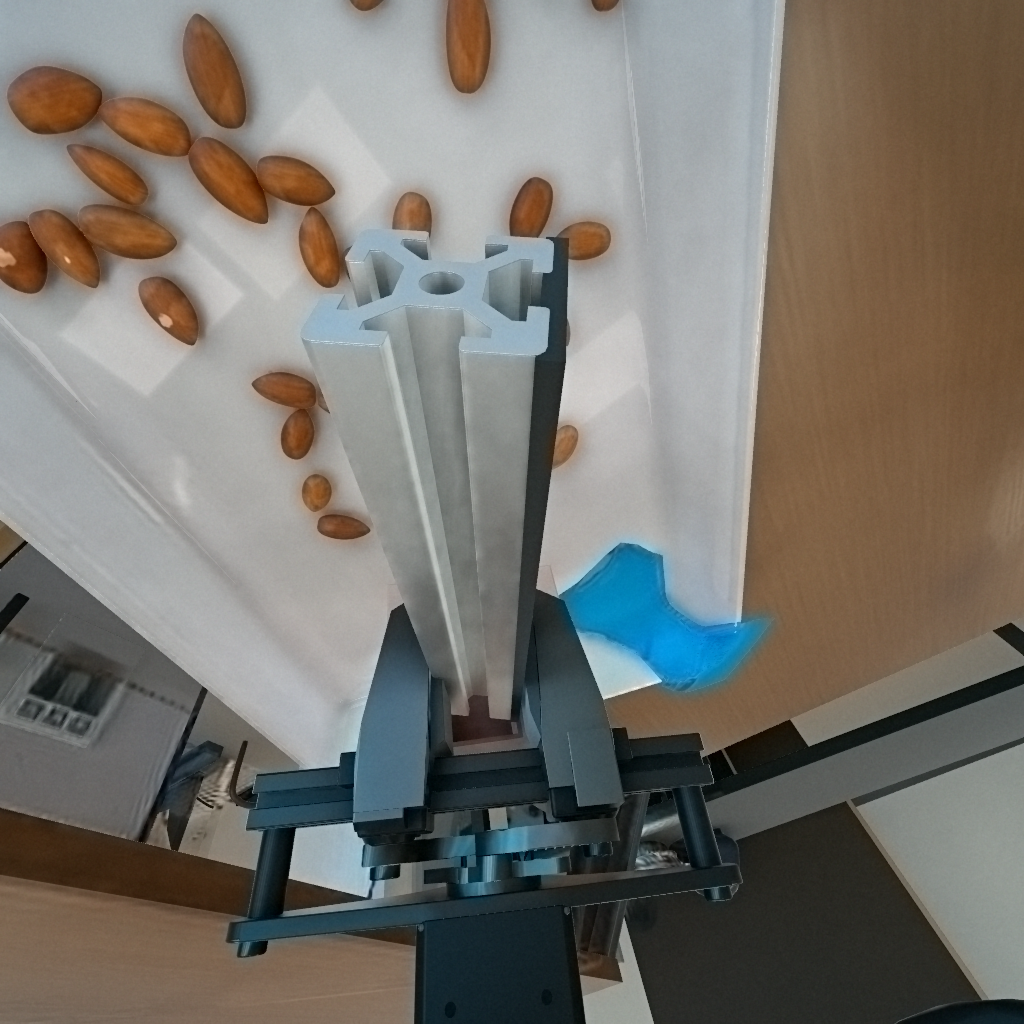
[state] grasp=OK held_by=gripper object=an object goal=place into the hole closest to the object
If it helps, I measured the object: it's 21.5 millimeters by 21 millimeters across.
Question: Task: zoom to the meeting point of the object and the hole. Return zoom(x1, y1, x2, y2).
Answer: zoom(350, 470, 620, 740)
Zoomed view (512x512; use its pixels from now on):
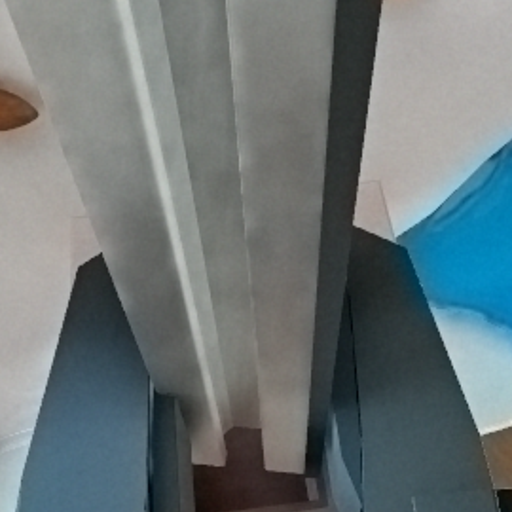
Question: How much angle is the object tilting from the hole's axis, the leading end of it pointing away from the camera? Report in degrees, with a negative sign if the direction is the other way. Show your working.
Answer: Leading end at (257, 402)
50 mm back along its center line: (245, 271)
If it were straight, that would be at (251, 240)
The difference has a component of 29.5 px closer to the camera
At about 7.7 px/mm, that's 29.5 / 7.7 = 3.8 mm
Its rear end leans asin(3.8 / 50) = 4° that way, so its leading end points farther from the camera
Answer: 4
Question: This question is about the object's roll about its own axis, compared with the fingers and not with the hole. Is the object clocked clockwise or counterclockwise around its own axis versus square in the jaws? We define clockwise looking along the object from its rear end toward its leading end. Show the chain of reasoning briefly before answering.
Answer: Across its leading end, its midline runs from (190, 396) to (324, 408)
Square in the fingers, that would run from (189, 407) to (324, 396)
So it's rolled about 10° clockwise
Answer: Clockwise
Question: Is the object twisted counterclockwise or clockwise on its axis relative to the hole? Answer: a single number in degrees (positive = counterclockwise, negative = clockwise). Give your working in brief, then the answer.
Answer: Across its leading end, its midline runs from (190, 396) to (324, 408)
Matched to the hole, that would run from (189, 412) to (323, 391)
So it's rolled about 14° clockwise
Answer: -14
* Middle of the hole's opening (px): (235, 436)
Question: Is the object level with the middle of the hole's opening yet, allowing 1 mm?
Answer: No
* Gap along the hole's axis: 15.0 mm
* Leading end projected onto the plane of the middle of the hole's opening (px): (258, 435)
